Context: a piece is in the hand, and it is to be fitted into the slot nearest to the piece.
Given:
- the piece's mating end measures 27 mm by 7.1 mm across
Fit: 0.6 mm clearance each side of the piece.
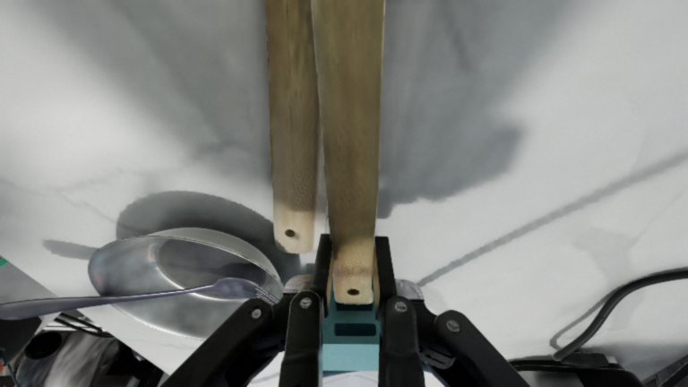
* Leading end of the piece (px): (354, 300)
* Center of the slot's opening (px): (354, 305)
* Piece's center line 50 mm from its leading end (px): (353, 260)
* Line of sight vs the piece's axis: 26°
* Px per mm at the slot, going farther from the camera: 1.3
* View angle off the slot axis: 29°
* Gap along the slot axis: 3 mm
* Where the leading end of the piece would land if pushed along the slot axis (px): (354, 303)
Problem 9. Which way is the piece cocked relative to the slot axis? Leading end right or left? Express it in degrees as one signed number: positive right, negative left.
0
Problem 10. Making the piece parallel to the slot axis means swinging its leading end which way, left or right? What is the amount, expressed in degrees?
0°
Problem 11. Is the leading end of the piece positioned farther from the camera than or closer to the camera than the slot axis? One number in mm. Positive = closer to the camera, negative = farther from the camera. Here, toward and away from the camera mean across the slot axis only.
-2
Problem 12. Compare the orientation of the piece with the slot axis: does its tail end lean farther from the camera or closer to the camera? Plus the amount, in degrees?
Closer, 4°
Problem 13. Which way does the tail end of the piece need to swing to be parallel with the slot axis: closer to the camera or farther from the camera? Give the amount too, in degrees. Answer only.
Farther, 4°
